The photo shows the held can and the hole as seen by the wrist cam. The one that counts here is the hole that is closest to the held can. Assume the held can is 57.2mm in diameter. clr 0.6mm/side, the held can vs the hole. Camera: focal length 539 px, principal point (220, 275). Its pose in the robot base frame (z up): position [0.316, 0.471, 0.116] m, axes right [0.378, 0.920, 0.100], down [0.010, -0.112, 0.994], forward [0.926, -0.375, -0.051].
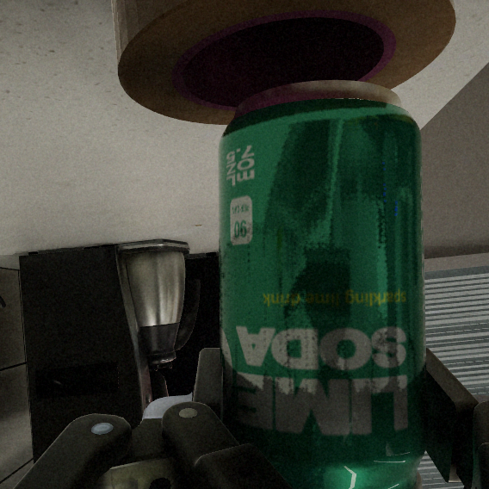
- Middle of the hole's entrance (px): (281, 70)
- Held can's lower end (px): (315, 110)
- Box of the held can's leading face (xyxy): [234, 78, 401, 133]
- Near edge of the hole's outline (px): (272, 21)
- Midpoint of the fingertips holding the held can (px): (310, 369)
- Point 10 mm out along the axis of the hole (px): (284, 103)
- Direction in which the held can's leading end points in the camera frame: [-0.01, -1.00, 0.02]
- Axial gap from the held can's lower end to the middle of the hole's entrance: 13.5 mm
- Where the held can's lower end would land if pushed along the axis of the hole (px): (310, 64)
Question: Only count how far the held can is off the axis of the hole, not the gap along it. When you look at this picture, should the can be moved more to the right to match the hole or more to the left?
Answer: left
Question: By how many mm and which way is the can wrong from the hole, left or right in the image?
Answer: 8.6 mm right
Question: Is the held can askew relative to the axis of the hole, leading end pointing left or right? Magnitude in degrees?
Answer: 5.3° right
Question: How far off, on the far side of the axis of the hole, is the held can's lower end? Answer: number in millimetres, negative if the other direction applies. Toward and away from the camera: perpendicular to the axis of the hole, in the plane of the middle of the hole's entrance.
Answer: -0.3
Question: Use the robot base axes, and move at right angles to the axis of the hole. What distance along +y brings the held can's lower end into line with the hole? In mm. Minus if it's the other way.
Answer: -8.5
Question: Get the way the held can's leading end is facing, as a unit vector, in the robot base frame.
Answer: [0.01, 0.09, -1.00]
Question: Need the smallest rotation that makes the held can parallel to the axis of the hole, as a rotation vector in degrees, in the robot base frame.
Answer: [-5, 0, 0]
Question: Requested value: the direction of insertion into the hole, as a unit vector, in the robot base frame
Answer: [0.00, 0.00, -1.00]
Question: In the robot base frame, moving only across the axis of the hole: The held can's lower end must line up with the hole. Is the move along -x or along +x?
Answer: -x
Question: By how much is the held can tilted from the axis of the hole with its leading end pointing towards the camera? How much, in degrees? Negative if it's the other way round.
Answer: 0.6
